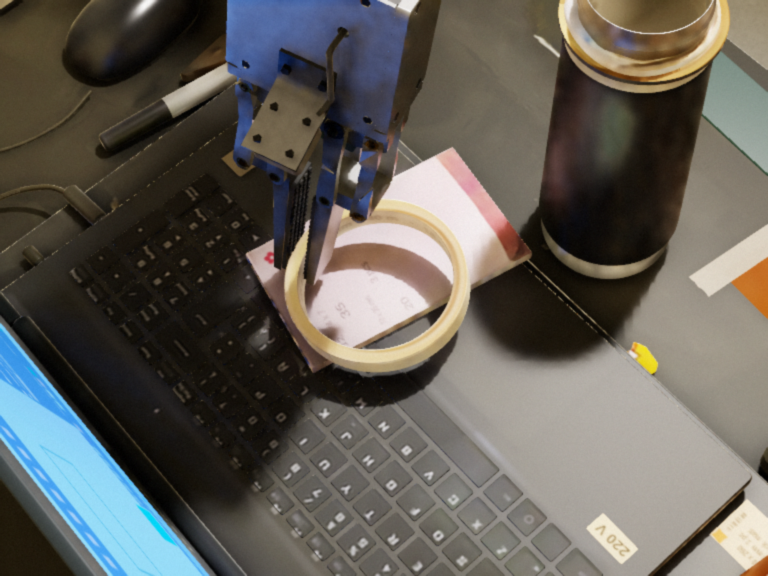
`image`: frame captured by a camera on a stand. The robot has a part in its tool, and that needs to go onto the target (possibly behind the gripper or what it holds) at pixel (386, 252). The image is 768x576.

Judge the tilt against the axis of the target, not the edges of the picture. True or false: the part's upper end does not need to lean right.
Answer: false
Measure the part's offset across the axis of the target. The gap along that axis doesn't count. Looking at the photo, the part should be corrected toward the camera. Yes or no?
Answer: No
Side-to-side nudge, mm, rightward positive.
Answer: 6 mm
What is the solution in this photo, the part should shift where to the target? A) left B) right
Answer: B
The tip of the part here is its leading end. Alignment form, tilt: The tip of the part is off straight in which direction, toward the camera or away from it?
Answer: The tip is off straight by 10.2° away from the camera.
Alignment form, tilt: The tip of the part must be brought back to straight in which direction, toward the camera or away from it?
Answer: The tip must be brought back 10.2° toward the camera.
